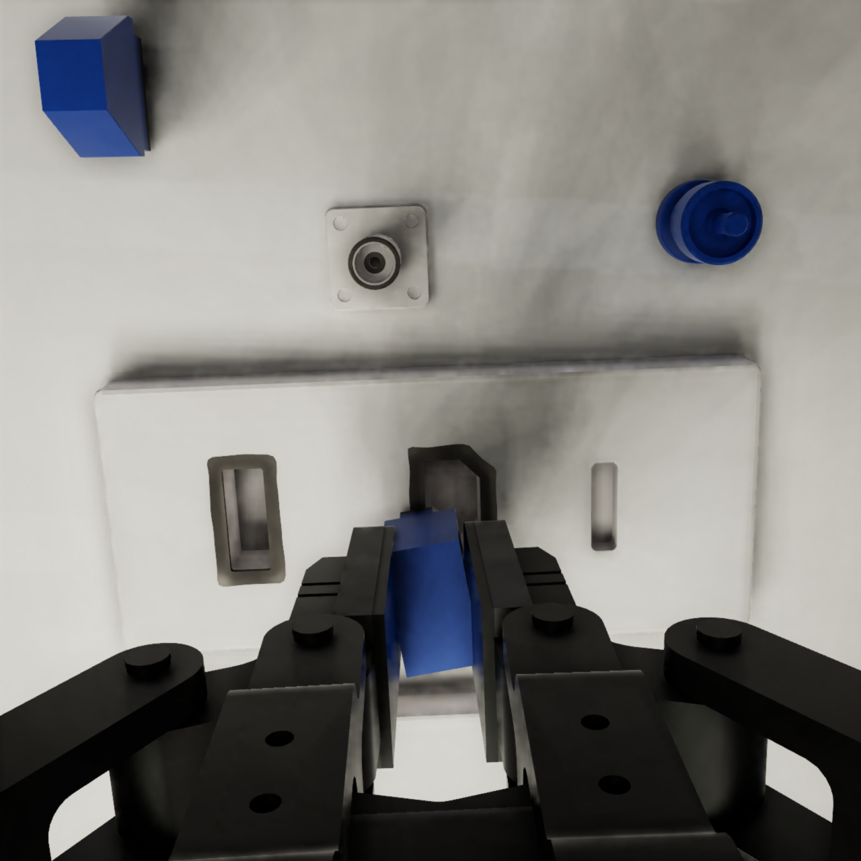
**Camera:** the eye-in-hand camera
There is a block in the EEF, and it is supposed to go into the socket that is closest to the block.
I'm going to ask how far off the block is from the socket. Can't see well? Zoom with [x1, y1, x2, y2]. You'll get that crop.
[350, 440, 620, 710]
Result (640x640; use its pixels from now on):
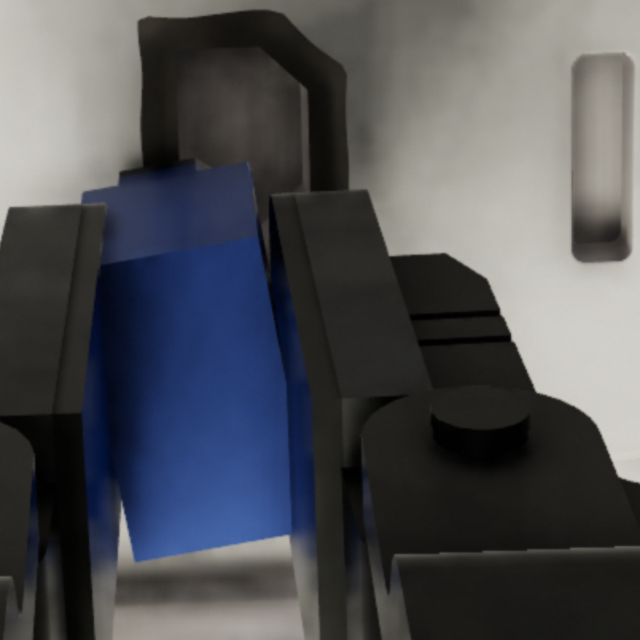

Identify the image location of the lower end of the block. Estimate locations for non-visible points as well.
[190, 262]

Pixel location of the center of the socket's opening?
[244, 166]

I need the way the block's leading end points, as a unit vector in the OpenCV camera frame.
[-0.01, -0.22, 0.98]

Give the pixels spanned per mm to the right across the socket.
13.2

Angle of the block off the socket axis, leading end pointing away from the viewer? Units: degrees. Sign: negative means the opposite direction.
1

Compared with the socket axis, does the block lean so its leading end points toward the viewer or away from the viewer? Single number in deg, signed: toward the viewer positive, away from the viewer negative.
-1

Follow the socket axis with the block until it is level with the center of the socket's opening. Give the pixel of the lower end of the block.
[190, 259]

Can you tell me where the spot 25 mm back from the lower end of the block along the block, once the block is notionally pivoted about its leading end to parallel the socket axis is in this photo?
[196, 400]

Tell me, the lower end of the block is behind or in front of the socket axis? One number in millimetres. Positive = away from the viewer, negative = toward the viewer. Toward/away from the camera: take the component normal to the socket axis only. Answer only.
7.1

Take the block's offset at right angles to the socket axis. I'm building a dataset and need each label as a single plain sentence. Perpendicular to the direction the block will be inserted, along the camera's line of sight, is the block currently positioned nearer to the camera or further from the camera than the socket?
It is positioned further from the camera.

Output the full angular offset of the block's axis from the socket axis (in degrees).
1 degree
